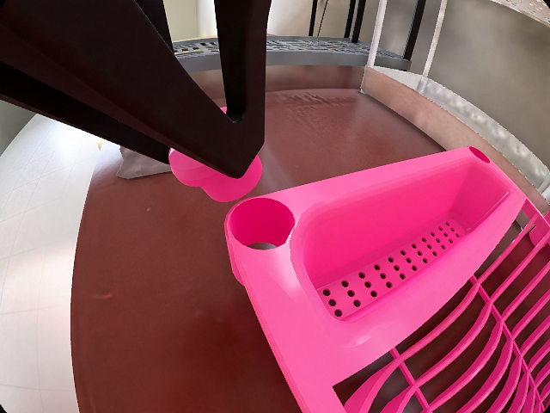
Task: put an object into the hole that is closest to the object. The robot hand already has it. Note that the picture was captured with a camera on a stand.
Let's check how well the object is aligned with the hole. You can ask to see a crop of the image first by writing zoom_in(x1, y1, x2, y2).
zoom_in(190, 110, 360, 280)
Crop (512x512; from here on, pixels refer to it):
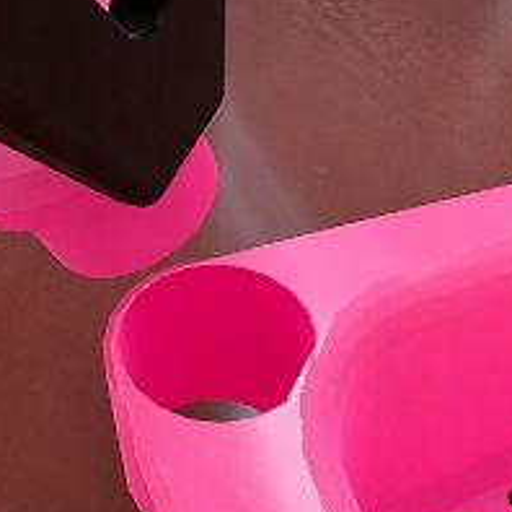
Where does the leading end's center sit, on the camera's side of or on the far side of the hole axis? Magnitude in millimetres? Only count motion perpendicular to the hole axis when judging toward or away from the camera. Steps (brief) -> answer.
Leading end at x=129, y=198, hole at x=218, y=336
Gap along the axis ≈ 12.2 mm
Pushed straight in, it lands at x=135, y=270
Its miss has a component of 69.1 px away from the camera
Scale that way ≈ 6.05 px/mm
Offset = 69.1 / 6.05 = 11.4 mm
Answer: Far side, 11.4 mm
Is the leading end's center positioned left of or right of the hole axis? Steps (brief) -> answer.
Leading end at x=129, y=198, hole at x=218, y=336
Gap along the axis ≈ 12.2 mm
Pushed straight in, it lands at x=135, y=270
Its miss has a component of 80.1 px left
Scale that way ≈ 8.04 px/mm
Offset = 80.1 / 8.04 = 10.0 mm
Answer: Left
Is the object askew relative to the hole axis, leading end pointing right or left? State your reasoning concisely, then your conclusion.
Leading end at x=129, y=198
10 mm back along its center line: x=91, y=141
If it were straight, that would be at x=124, y=127
The difference has a component of 32.7 px left
At about 9.17 px/mm, that's 32.7 / 9.17 = 3.6 mm
Its top leans asin(3.6 / 10) = 21° that way, so its leading end points right
Answer: Right
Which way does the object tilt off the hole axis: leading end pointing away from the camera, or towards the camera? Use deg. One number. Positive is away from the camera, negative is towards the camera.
8
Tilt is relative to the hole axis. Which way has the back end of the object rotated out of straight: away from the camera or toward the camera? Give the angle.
Toward the camera, 8°
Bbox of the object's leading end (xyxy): [48, 129, 217, 277]
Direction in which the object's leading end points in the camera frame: [0.28, 0.52, 0.81]
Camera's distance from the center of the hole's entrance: 8.4 cm
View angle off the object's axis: 48°
